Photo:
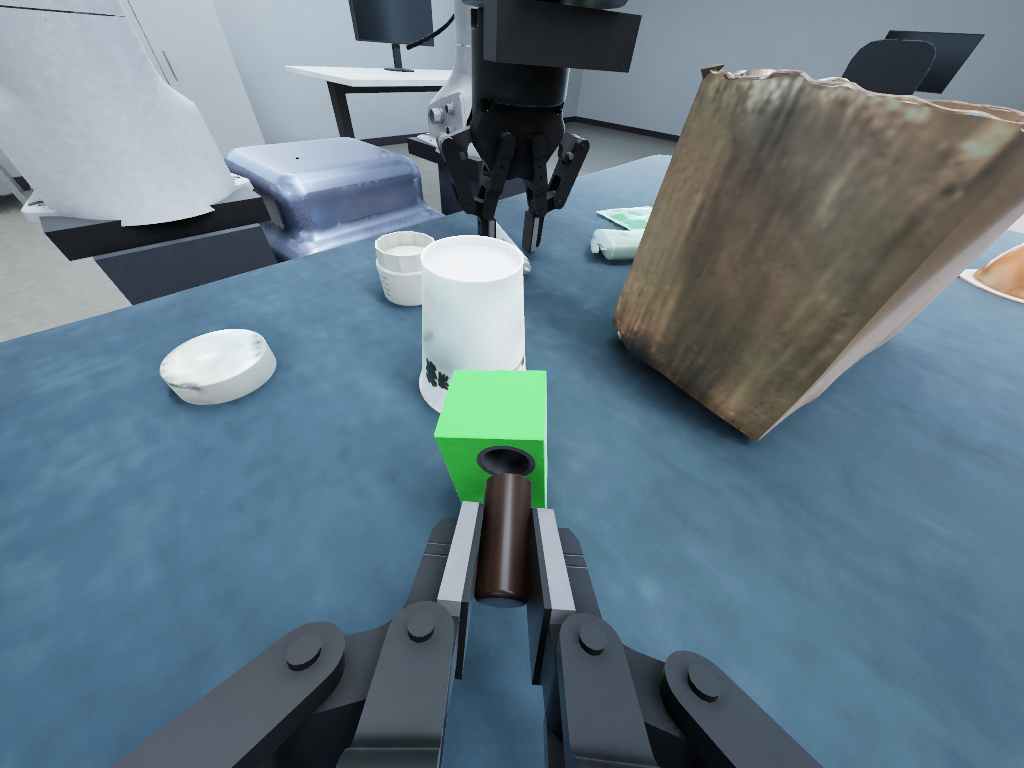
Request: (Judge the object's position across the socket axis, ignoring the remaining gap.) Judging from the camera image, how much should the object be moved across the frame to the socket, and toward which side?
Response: 1.8 mm toward the left
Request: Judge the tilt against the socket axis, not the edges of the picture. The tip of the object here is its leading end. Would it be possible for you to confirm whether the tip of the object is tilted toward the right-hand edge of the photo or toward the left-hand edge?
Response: It is tilted toward the left-hand edge.
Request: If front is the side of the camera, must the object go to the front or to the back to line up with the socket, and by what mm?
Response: To the front, 1.8 mm.
